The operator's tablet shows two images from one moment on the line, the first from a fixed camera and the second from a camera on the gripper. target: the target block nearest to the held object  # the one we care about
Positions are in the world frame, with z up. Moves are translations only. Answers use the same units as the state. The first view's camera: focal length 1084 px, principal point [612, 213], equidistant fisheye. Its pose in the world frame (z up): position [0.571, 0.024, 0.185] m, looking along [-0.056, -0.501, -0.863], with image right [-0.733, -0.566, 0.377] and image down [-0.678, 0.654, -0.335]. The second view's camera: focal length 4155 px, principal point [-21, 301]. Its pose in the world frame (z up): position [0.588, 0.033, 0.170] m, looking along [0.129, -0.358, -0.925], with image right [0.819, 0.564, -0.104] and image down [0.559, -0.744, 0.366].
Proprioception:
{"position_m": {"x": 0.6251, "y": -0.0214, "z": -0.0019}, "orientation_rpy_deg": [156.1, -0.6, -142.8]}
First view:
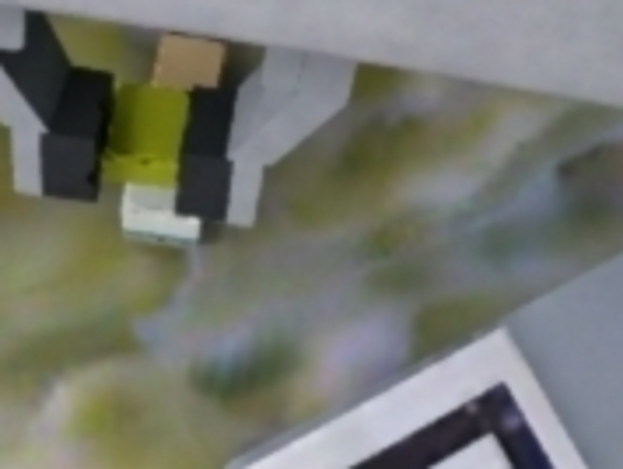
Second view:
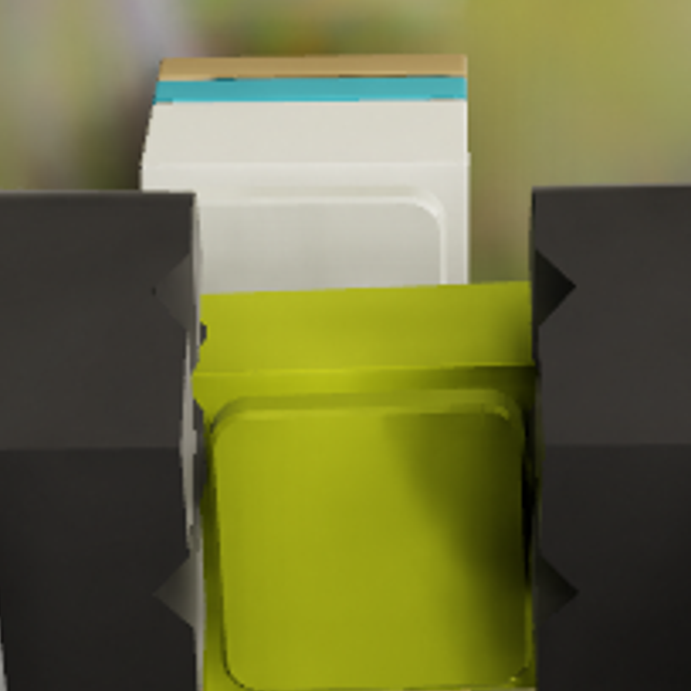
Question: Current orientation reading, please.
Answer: [156.1, -0.6, -142.8]
